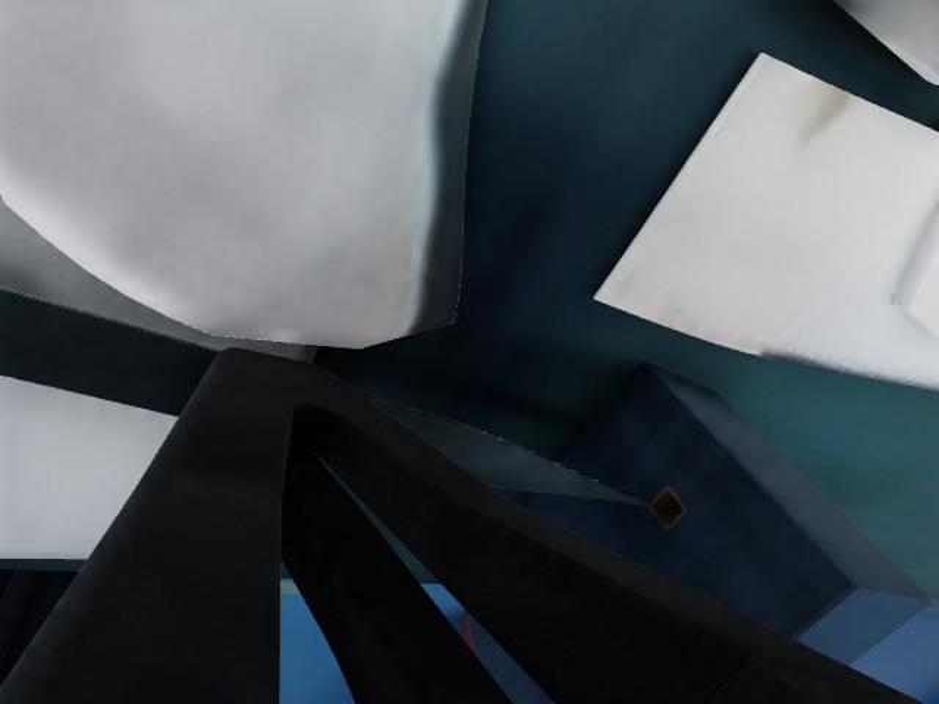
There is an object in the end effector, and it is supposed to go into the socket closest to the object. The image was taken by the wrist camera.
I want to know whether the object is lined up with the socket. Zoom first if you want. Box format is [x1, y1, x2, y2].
[540, 410, 730, 600]
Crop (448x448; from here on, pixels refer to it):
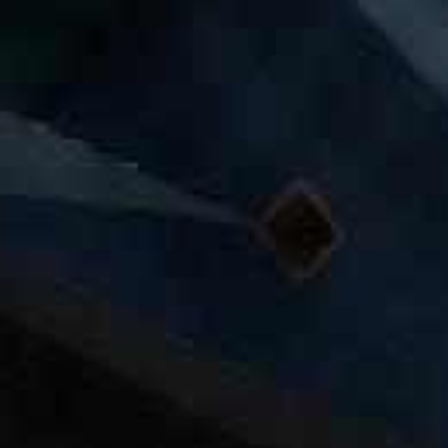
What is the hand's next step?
Turn the object 26° clockwise, as seen from its tail end. Shift the object 4.5 mm closer to the camera. Then guide it straight in.
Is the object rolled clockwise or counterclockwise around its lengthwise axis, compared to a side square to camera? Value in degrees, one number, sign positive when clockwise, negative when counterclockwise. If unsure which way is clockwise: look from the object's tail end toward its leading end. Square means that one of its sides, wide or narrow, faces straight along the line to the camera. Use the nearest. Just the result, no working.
+11
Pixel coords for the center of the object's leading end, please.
(241, 214)
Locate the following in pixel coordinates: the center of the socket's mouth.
(298, 230)
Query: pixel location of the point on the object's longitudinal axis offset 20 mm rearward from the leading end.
(75, 168)
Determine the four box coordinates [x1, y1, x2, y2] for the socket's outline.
[262, 184, 337, 277]
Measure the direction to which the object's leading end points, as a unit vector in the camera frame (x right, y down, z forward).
[0.82, 0.31, 0.48]
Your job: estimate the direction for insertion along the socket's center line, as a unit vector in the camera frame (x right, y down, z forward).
[0.82, 0.30, 0.49]
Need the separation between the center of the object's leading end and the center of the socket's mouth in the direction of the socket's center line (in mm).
2.1 mm
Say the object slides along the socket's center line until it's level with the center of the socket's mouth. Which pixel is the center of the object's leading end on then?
(257, 218)
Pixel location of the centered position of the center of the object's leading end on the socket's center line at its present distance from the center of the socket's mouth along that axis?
(282, 226)
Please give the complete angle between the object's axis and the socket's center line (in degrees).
1°
